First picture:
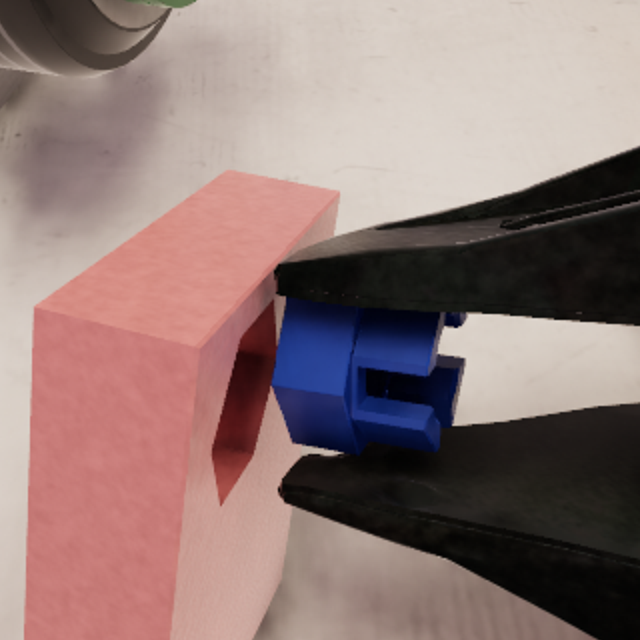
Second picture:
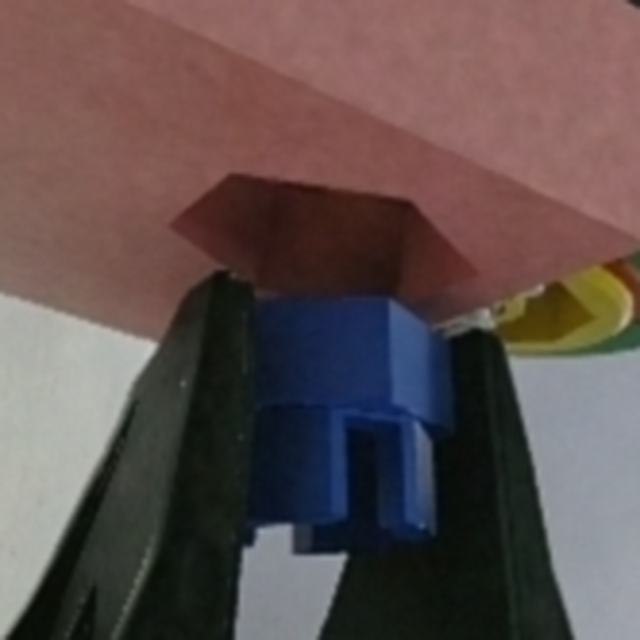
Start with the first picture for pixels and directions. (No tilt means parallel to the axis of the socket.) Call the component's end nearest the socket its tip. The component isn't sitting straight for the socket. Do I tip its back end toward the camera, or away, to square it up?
Away
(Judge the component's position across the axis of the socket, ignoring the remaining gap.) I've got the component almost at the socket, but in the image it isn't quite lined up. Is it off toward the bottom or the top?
top
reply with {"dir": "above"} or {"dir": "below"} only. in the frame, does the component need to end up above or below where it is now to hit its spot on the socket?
{"dir": "below"}
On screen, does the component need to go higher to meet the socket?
No
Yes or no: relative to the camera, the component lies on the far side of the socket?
Yes
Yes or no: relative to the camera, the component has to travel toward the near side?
Yes
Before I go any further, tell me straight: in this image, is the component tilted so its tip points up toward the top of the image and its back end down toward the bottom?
No
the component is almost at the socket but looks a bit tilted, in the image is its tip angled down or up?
its tip is angled down.
